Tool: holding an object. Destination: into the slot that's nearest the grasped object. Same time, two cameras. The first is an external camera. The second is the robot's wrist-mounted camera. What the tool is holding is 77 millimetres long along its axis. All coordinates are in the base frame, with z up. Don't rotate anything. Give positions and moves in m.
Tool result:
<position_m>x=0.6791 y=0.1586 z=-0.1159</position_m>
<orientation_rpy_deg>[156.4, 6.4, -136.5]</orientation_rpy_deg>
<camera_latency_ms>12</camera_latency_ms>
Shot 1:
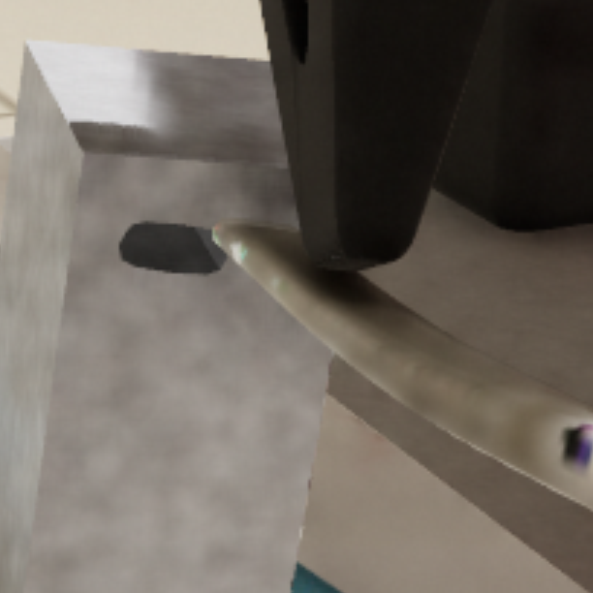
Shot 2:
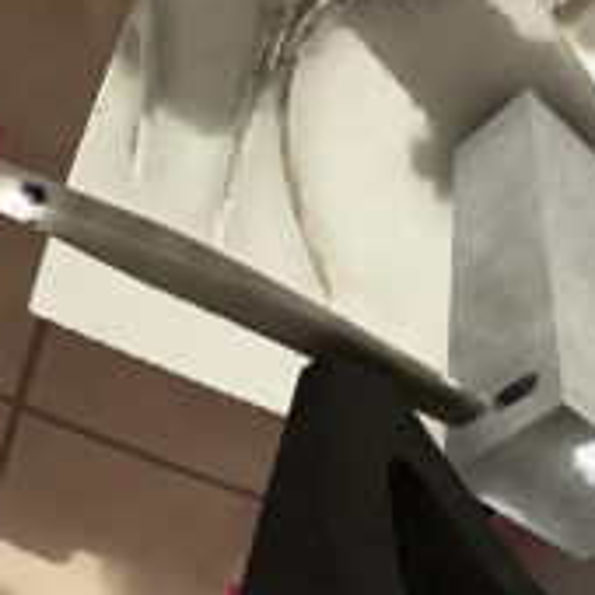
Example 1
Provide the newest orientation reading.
[156.4, 6.4, -136.5]
